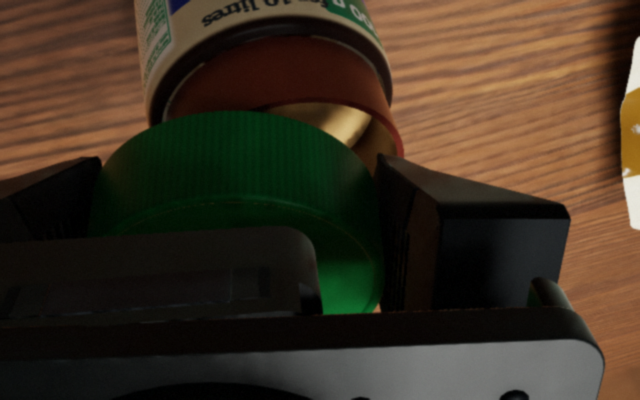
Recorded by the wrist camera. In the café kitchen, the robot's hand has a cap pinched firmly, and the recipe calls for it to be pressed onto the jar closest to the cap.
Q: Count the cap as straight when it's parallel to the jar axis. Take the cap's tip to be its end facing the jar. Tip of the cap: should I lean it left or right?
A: Left.

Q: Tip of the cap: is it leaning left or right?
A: Right.

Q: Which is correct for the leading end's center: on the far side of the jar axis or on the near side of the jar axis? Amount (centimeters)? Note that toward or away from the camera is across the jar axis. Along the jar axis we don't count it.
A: 0.3 cm to the near side

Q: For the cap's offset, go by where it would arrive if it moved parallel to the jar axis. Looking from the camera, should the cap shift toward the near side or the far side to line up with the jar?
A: Far side

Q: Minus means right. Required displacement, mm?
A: -15 mm

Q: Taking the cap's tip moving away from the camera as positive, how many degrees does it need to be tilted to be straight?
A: -3.8°

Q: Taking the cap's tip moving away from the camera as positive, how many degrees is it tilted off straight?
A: 3.8°

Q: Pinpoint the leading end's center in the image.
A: [237, 212]

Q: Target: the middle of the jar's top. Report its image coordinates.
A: [291, 181]

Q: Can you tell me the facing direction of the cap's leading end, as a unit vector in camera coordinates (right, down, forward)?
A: [-0.06, -0.77, 0.64]

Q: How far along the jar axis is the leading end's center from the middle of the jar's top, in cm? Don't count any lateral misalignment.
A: 0.8 cm

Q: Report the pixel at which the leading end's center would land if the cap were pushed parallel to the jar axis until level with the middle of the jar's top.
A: [232, 186]

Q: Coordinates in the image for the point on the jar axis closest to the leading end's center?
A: [298, 206]

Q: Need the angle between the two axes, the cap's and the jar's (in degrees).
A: 10.0
